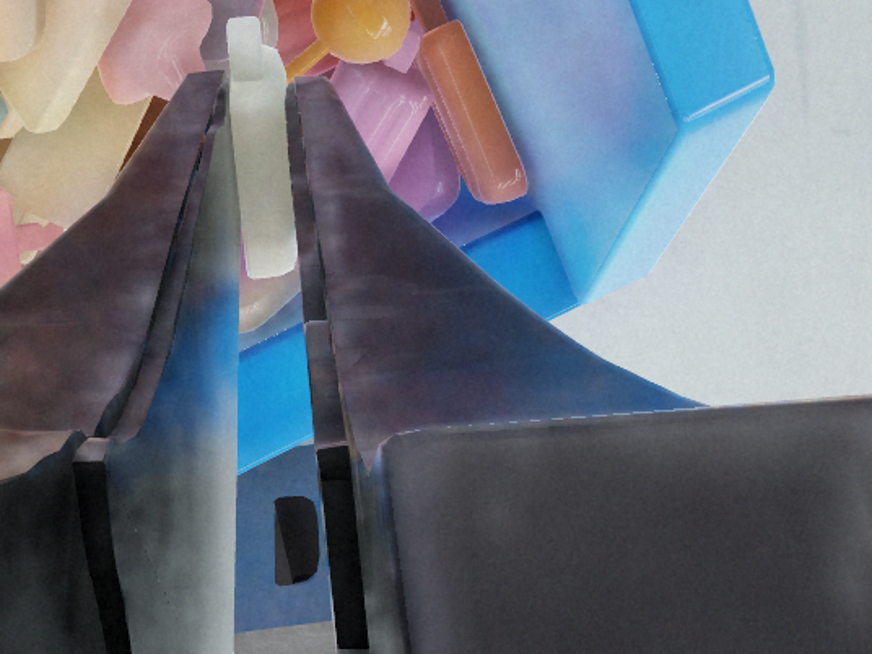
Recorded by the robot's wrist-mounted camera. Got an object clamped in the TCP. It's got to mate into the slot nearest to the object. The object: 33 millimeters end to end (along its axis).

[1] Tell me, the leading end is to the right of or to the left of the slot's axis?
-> right
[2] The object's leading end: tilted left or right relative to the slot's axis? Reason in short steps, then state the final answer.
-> Leading end at (272, 255)
30 mm back along its center line: (253, 41)
If it were straight, that would be at (230, 47)
The difference has a component of 23.3 px right
At about 9.29 px/mm, that's 23.3 / 9.29 = 2.5 mm
Its tail end leans asin(2.5 / 30) = 5° that way, so its leading end points left
Answer: left
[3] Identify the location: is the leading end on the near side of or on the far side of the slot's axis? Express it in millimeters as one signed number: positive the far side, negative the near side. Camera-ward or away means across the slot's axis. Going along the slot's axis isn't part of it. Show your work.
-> Leading end at (272, 255), slot at (296, 538)
Gap along the axis ≈ 60.1 mm
Pushed straight in, it lands at (335, 564)
Its miss has a component of 35.0 px to the near side
Scale that way ≈ 5.88 px/mm
Offset = 35.0 / 5.88 = 6.0 mm
Answer: -6.0
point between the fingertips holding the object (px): (256, 64)
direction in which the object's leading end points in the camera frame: [0.04, 0.86, 0.51]
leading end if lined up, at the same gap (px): (228, 232)
